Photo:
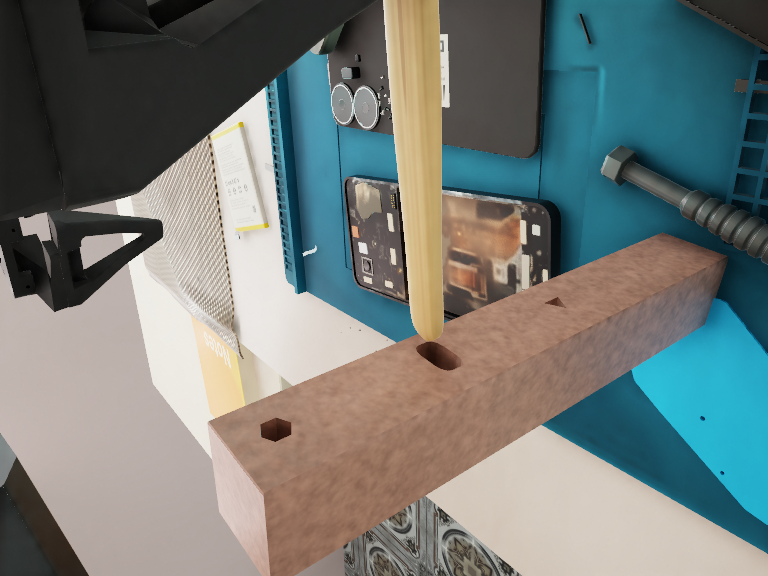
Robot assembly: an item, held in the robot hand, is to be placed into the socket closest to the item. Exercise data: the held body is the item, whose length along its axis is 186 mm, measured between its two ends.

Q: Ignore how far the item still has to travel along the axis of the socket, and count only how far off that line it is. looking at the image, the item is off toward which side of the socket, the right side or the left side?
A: the left side

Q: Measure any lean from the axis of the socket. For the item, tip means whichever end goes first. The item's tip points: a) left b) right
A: b

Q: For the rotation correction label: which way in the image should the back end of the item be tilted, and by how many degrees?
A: Right, 6.0°

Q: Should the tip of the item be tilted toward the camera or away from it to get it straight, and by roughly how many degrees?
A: Toward the camera, 5.2°

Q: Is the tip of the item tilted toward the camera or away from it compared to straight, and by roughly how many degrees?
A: Away from the camera, 5.2°

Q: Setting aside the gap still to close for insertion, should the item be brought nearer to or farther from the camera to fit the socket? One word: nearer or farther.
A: farther
